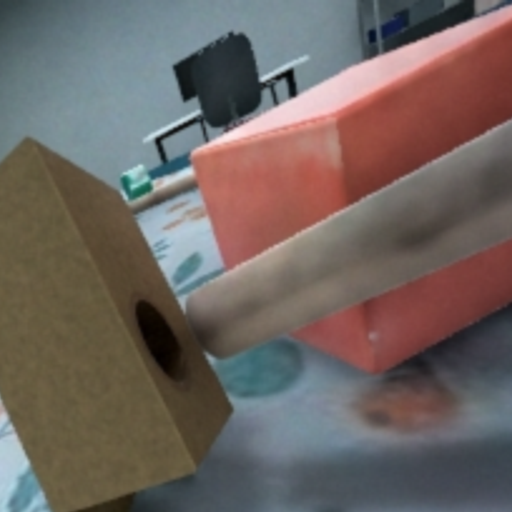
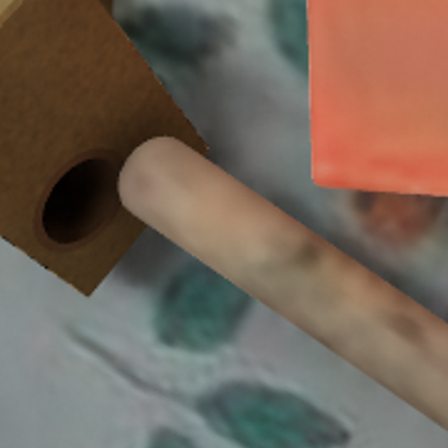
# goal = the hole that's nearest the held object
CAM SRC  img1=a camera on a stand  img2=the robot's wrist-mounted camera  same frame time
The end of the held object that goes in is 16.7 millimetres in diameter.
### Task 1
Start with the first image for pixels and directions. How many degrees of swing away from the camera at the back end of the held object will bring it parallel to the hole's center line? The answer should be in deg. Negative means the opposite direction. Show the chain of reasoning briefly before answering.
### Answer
If it were straight, the held object would be seen about 76° from end-on
It's seen about 76° from end-on
Its back end leans 76 - 76 = 0°
Final answer: 0
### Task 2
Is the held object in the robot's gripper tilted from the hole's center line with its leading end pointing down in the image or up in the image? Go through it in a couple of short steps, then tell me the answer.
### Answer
Leading end at [193, 332]
30 mm back along its center line: [338, 263]
If it were straight, that would be at [336, 259]
The difference has a component of 4.2 px down in the image
At about 5.33 px/mm, that's 4.2 / 5.33 = 0.8 mm
Its back end leans asin(0.8 / 30) = 2° that way, so its leading end points up in the image
Final answer: Up
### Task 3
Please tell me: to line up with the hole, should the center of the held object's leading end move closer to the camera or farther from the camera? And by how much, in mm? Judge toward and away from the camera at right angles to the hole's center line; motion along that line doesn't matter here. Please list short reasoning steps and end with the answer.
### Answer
The first image: leading end at [193, 332], hole at [162, 340]
The second image: leading end at [138, 164], hole at [82, 201]
Let g be the gap along the axis, d the offset away from the first image's camera, and s the offset downward in the first image
s ≈ 1.5 mm
In the first image it looks 6.9 mm out along the axis: 0.95 g + 0.31 d = 6.9
In the second image it looks -11.8 mm across the axis (down is positive): -1.0 d + 0.02 s = -11.8
Solving: g = 3.4 mm, d = 11.8 mm
Final answer: 11.8 mm closer
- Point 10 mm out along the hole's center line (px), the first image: [207, 317]
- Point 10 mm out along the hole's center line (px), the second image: [123, 229]
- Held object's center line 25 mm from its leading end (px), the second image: [241, 235]
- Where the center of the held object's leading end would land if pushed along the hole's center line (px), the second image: [124, 155]
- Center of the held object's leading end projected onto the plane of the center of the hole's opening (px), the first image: [180, 339]
